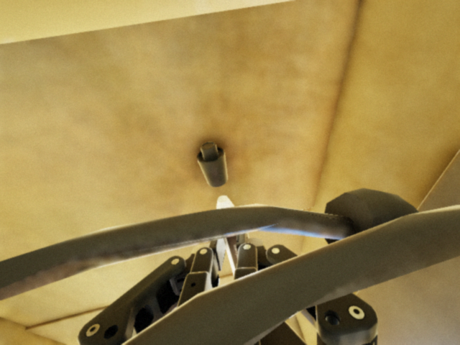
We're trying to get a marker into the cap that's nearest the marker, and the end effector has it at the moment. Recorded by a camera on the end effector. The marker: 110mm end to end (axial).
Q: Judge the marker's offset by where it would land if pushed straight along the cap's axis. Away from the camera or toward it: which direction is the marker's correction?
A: Away from the camera.
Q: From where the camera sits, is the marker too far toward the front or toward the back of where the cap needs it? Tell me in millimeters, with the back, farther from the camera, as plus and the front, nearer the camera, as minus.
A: -8.6 mm
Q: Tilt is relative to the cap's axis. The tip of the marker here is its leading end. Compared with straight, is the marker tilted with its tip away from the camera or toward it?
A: It's tilted with its tip away from the camera.
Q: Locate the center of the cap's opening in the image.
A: [217, 180]
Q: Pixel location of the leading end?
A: [222, 198]
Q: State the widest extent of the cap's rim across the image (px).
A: 20 px
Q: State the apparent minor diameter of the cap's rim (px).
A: 13 px
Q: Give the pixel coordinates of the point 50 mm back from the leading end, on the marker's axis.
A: [233, 240]
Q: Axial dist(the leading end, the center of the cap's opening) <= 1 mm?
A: no
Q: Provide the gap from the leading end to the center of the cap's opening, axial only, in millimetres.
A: 12.0 mm
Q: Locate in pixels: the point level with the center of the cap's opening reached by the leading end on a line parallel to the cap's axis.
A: [219, 187]
